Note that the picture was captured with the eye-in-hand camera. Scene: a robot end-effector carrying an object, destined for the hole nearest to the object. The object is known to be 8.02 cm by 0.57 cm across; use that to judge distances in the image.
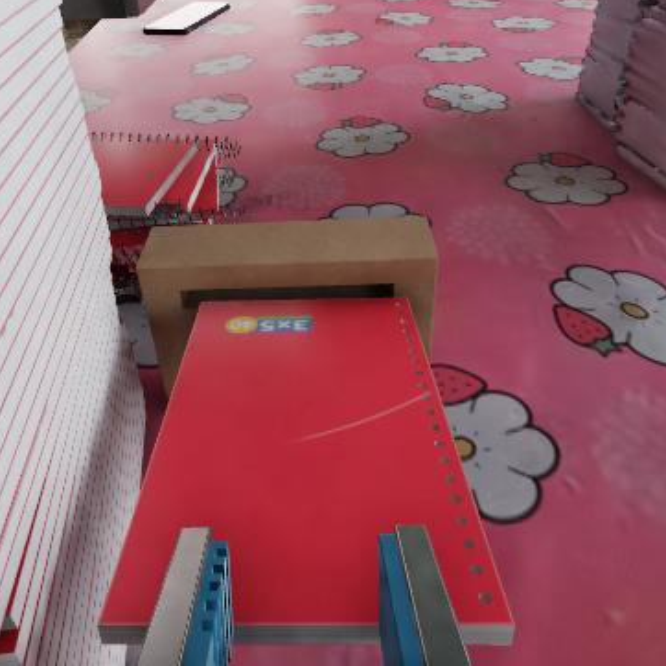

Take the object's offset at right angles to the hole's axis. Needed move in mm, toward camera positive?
1.9 mm
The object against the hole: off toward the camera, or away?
away
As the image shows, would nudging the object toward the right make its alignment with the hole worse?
Yes
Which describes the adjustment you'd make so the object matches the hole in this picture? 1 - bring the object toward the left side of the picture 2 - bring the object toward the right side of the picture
1
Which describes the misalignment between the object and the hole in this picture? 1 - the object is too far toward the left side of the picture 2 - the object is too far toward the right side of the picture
2
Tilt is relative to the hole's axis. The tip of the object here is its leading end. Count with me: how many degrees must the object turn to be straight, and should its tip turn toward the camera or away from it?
10 degrees, toward the camera.
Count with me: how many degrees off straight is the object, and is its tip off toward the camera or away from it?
10 degrees, away from the camera.
